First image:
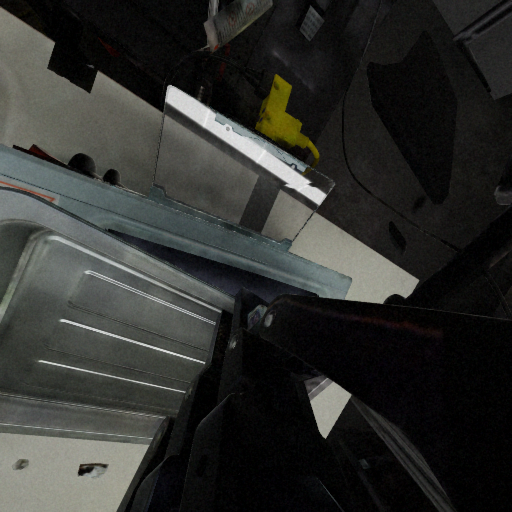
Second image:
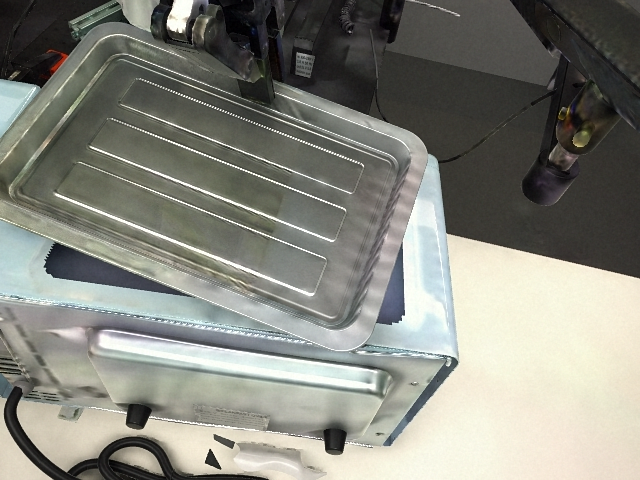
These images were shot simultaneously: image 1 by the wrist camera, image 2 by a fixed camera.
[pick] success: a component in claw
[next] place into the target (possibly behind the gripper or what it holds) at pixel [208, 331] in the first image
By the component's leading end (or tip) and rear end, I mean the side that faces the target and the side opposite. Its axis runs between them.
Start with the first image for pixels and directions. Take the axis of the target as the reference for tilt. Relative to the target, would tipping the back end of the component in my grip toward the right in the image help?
Yes
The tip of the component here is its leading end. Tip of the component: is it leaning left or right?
Right.
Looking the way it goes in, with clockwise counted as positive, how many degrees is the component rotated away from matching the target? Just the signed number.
+13.7
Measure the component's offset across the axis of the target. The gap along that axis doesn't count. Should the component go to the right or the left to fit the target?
It should go to the right.
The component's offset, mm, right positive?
-17.5 mm
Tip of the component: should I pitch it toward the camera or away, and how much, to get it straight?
Away, 12.7°
